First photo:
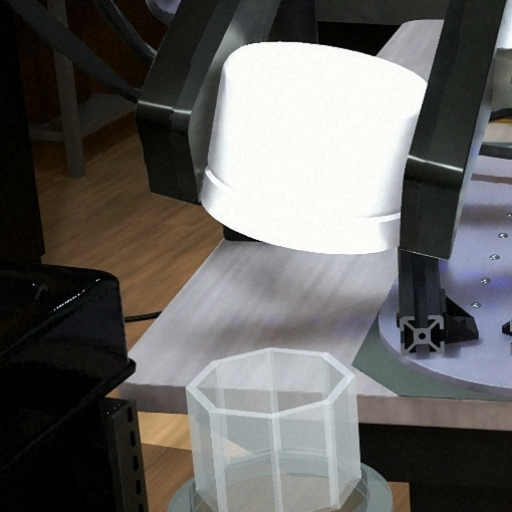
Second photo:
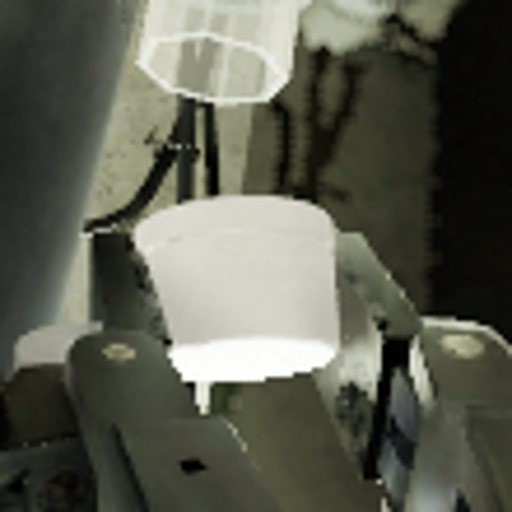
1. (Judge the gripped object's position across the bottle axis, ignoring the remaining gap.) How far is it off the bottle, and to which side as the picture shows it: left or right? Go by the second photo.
6.9 mm to the right

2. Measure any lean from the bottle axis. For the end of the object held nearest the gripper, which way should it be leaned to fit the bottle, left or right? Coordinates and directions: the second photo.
left

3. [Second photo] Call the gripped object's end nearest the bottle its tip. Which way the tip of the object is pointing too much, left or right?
It points too much to the left.
